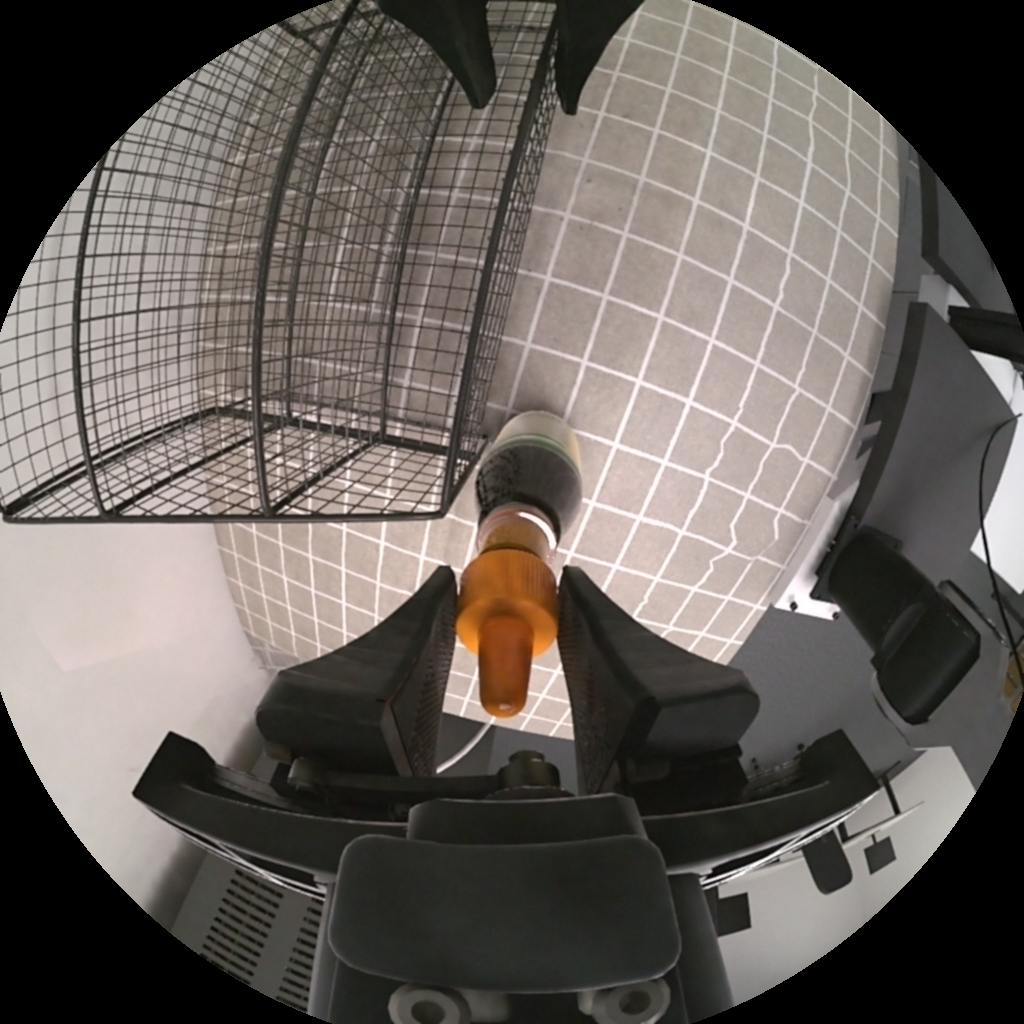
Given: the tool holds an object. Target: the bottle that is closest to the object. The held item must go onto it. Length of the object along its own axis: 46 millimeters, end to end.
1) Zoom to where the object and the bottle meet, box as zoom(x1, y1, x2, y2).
zoom(400, 490, 690, 780)
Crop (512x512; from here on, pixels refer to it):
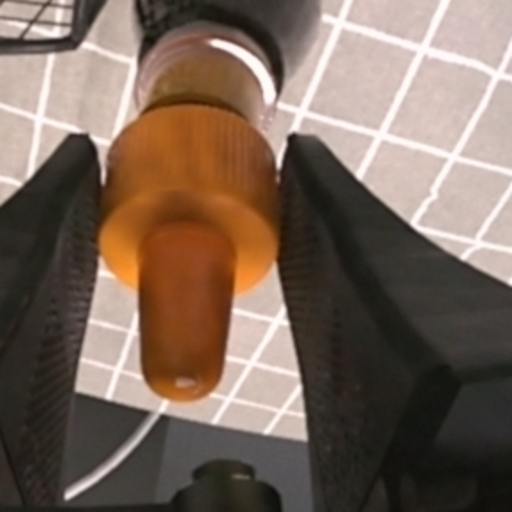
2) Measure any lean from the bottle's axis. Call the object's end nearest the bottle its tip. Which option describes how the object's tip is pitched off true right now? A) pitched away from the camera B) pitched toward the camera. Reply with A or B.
B
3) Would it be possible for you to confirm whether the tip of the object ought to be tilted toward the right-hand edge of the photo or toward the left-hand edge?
It ought to be tilted toward the right-hand edge.
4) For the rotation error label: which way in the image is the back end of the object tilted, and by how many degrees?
Right, 6°
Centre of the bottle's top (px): (193, 147)
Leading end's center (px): (191, 173)
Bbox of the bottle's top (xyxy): [130, 92, 258, 197]
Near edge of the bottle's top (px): (205, 93)
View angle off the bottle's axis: 36 degrees
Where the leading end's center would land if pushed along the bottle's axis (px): (196, 147)
